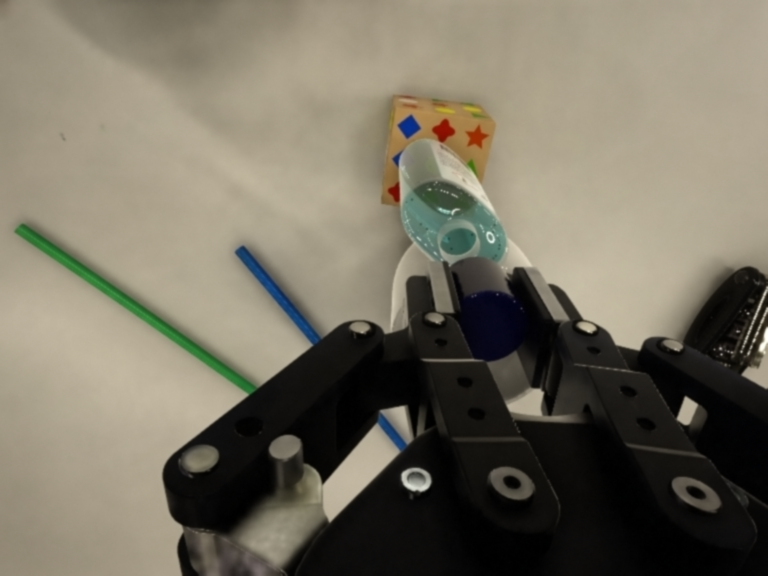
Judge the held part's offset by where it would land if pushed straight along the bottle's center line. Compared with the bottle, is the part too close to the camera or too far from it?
Too far

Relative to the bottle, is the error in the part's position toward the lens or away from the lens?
Away from the lens

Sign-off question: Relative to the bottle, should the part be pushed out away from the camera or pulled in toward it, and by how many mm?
In toward the camera, 6.1 mm
